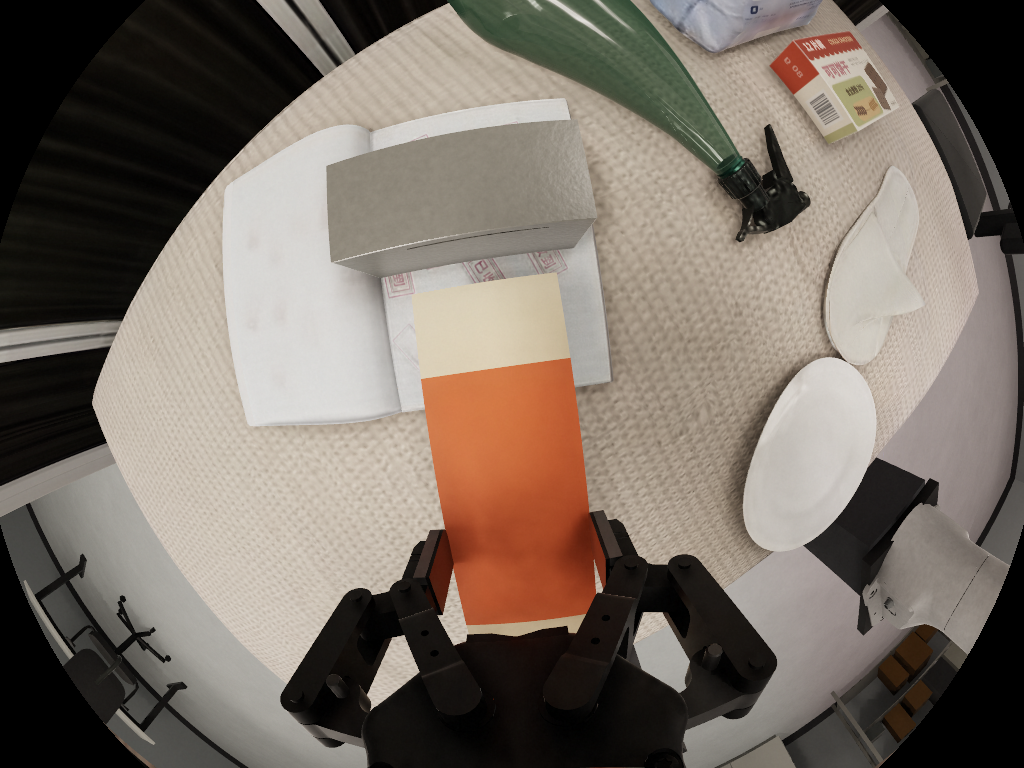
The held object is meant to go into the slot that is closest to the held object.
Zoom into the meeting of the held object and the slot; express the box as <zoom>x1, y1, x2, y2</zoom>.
<zoom>210, 208, 770, 768</zoom>
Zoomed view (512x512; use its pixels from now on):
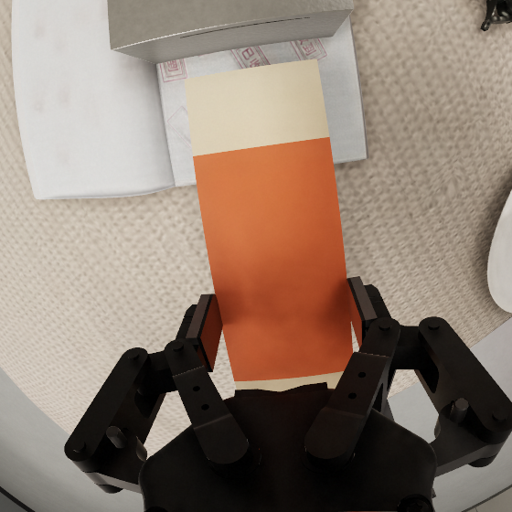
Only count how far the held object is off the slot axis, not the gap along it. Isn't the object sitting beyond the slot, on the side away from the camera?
No
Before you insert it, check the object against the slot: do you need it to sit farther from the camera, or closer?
Farther
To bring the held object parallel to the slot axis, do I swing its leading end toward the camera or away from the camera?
Toward
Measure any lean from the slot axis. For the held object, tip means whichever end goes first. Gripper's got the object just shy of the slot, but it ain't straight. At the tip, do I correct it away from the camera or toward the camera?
Toward
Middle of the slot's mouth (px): (243,25)
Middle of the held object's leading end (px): (249,68)
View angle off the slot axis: 75°
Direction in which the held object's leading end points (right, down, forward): [-0.14, -0.99, 0.01]
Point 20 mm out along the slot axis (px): (248,62)
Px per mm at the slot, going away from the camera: 0.5
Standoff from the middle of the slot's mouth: 23.4 mm
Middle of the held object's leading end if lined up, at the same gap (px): (249,69)
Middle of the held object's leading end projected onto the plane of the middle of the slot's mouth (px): (243,23)
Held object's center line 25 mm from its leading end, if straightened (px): (256,117)
